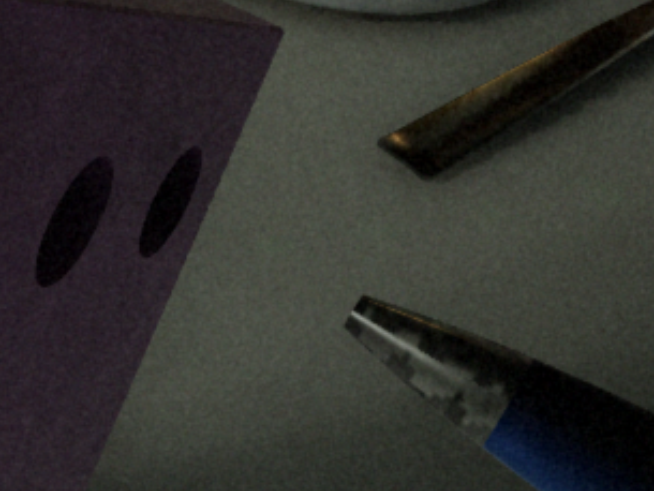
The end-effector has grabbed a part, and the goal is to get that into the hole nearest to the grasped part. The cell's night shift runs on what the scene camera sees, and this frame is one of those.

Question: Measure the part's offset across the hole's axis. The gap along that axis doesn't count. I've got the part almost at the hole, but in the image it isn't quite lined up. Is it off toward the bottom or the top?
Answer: top

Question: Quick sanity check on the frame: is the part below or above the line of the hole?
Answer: Above

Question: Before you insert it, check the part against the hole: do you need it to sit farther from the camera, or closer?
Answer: Farther

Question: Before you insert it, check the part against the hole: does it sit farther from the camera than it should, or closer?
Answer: Closer

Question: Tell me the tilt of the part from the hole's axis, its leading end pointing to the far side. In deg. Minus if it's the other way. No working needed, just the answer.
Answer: -4

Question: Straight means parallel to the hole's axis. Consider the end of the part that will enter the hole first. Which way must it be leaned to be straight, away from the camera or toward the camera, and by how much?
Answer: Away from the camera, 4°

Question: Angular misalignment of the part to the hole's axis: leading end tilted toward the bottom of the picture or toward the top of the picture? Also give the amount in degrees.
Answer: 4° up

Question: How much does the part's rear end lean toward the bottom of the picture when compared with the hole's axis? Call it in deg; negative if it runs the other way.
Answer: 4
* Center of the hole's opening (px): (75, 221)
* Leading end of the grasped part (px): (353, 311)
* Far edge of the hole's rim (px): (95, 230)
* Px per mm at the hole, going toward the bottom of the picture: 10.9
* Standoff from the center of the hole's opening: 27.0 mm
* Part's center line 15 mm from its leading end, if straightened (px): (520, 395)
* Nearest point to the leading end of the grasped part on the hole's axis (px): (339, 358)
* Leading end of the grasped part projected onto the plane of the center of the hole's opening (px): (81, 173)
